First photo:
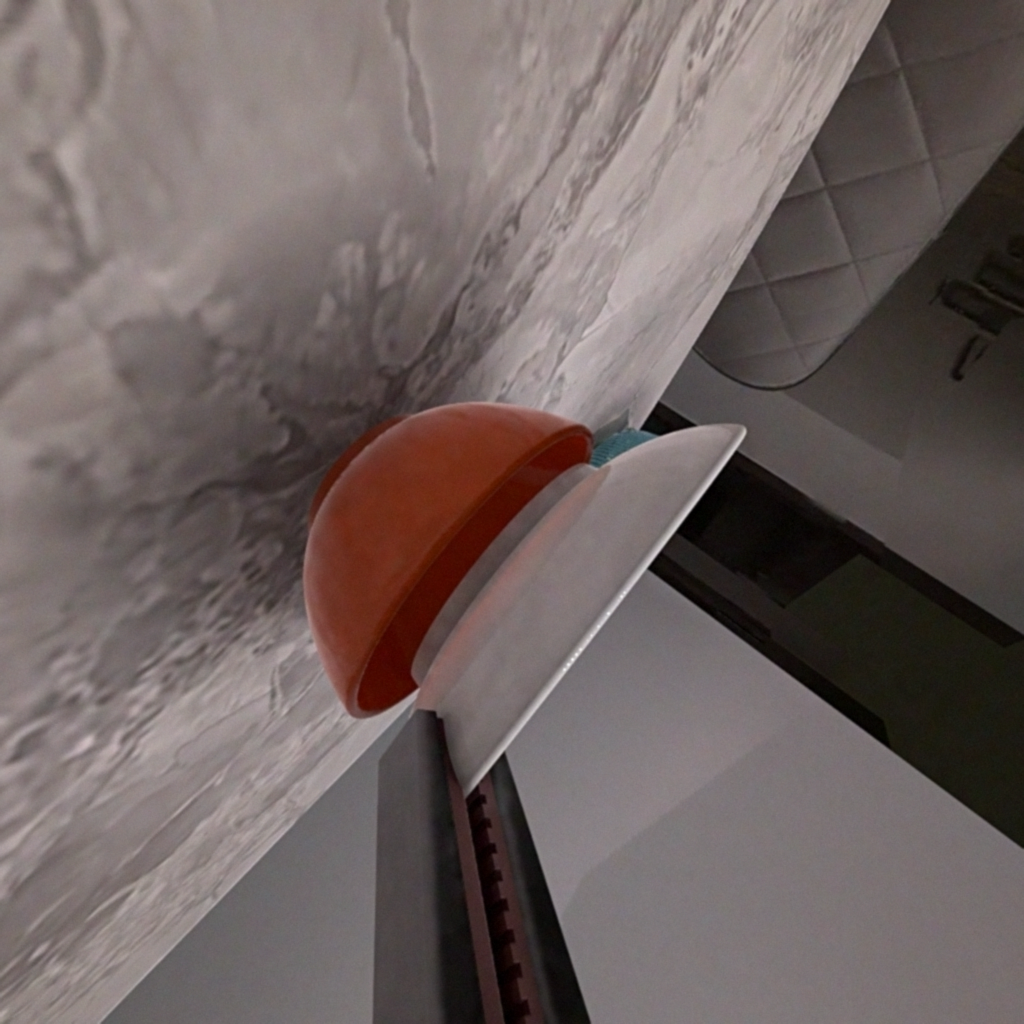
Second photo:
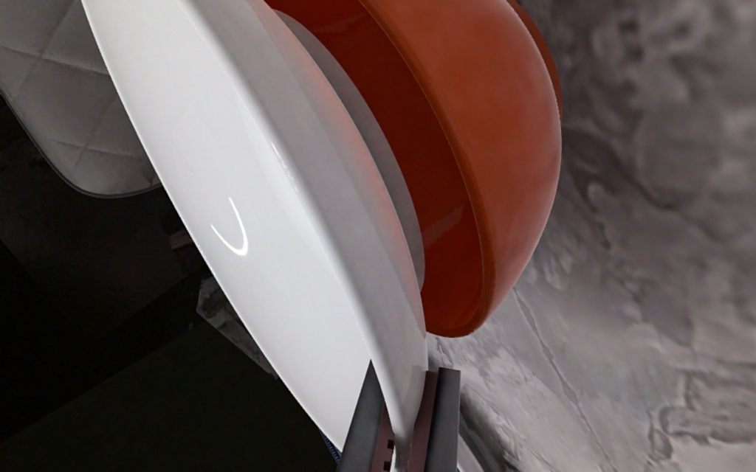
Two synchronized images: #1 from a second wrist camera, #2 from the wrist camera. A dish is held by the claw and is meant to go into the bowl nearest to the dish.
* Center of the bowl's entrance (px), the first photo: (488, 576)
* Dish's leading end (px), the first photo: (506, 572)
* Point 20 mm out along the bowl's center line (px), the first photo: (535, 615)
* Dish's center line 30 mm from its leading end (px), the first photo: (579, 631)
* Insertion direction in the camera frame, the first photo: [-0.77, -0.59, 0.25]
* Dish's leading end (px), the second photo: (325, 167)
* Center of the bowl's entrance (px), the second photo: (342, 156)
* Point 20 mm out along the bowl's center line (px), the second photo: (278, 191)
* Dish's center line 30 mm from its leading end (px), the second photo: (227, 218)
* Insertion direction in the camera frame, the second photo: [0.80, -0.49, 0.34]
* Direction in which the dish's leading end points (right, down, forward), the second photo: [0.81, -0.48, 0.34]
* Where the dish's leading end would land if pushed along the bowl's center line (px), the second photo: (337, 160)
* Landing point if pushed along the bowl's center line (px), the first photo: (497, 564)
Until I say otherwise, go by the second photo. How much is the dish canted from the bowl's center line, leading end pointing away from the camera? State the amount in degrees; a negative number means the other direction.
0
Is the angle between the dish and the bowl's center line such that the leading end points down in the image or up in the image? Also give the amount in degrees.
Down, 1 degree
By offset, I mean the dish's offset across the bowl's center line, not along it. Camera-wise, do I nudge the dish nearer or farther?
nearer
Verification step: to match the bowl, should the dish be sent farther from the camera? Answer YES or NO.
NO
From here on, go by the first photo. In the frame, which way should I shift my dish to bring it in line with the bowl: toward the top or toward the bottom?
bottom
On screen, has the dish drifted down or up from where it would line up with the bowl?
Up
